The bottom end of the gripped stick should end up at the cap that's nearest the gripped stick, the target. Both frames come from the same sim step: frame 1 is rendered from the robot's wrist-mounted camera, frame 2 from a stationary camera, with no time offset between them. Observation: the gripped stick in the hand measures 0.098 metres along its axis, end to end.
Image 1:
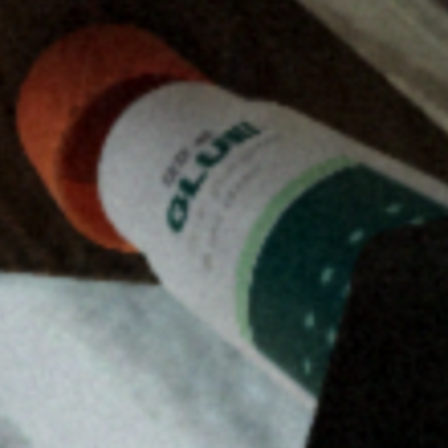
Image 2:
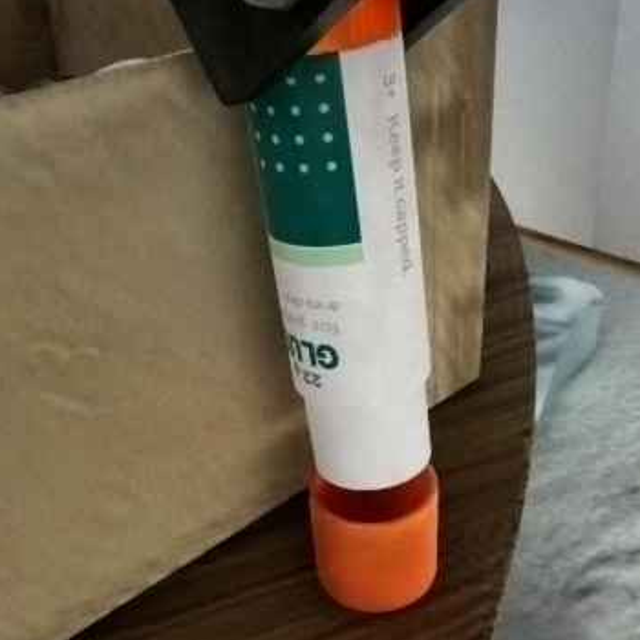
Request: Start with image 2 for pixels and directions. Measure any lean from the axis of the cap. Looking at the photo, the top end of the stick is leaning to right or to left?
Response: left

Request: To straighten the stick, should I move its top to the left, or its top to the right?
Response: Top to the right

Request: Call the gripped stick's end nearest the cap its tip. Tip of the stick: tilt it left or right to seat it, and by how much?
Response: Left by 4°

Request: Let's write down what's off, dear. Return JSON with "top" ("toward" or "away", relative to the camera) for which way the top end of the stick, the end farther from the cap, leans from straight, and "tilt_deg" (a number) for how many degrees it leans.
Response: {"top": "away", "tilt_deg": 5}

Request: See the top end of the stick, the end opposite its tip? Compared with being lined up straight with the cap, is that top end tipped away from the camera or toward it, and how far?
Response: Away from the camera, 5 degrees.

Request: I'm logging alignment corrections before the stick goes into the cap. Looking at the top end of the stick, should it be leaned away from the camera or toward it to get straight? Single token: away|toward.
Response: toward

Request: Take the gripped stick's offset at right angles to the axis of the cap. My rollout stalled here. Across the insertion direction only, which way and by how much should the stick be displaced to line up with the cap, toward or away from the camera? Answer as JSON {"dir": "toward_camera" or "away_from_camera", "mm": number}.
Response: {"dir": "toward_camera", "mm": 3.1}

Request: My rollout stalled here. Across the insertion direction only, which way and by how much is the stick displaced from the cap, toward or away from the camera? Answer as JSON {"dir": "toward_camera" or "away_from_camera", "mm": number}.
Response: {"dir": "away_from_camera", "mm": 3.1}

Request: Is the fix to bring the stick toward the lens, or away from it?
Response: Toward the lens, 3.1 mm.
